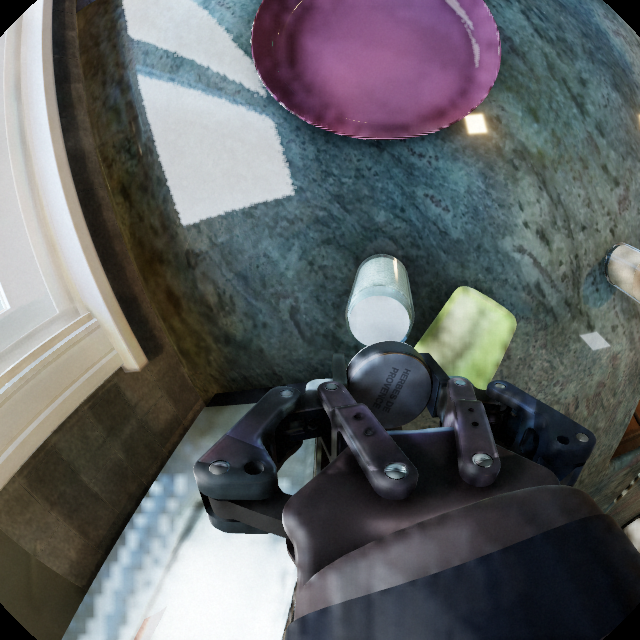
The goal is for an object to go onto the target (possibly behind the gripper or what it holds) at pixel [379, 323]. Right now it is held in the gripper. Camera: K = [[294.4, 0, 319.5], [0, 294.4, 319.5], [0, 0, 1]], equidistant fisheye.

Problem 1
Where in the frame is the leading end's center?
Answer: (385, 379)
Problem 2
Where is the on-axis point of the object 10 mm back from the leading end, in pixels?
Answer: (389, 388)
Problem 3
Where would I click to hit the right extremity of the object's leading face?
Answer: (426, 378)
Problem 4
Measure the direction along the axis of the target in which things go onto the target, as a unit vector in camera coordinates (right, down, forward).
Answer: [0.21, -0.46, 0.87]
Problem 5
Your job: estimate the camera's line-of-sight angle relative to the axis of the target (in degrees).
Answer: 28 deg
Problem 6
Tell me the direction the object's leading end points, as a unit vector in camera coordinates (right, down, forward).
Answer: [0.05, -0.27, 0.96]
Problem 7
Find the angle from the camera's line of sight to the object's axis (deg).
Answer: 29 deg
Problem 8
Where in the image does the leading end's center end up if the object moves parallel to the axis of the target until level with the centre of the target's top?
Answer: (387, 346)
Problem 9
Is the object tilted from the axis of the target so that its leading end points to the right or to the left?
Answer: left
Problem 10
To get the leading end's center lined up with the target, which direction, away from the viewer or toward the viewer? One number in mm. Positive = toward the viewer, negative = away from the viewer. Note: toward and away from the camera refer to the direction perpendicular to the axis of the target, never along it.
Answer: 15
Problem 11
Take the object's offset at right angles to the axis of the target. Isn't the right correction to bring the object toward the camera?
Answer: Yes
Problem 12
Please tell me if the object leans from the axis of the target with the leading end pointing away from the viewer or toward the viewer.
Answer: away
